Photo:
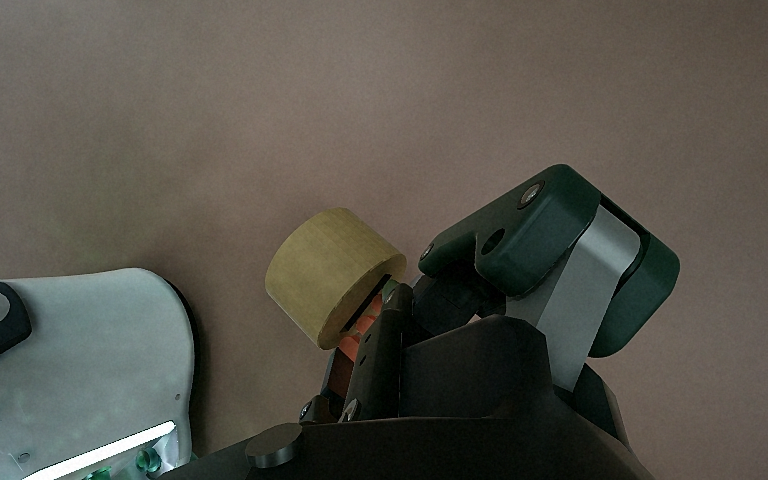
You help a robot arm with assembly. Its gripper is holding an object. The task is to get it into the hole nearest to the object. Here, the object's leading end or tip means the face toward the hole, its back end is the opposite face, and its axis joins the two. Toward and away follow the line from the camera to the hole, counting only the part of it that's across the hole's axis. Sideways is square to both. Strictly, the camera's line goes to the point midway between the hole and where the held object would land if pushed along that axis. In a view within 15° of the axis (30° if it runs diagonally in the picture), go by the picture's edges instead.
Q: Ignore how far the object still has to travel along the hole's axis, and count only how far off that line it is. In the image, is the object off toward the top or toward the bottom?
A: Bottom
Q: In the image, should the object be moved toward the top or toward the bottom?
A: Top
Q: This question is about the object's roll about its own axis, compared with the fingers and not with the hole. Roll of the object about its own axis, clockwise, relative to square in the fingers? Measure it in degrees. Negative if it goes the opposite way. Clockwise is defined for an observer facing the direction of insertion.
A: 1
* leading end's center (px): [360, 318]
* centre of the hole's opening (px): [366, 303]
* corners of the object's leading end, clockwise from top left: [378, 291], [383, 292], [344, 343], [336, 344]
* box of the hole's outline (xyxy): [338, 273, 392, 332]
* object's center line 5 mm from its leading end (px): [368, 325]
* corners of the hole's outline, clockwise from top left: [385, 273], [392, 275], [348, 331], [338, 332]
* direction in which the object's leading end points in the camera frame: [-0.72, -0.59, 0.36]
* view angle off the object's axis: 74 deg
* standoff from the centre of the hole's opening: 2.7 mm
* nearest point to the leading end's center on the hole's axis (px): [370, 307]
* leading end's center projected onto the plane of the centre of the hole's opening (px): [356, 314]
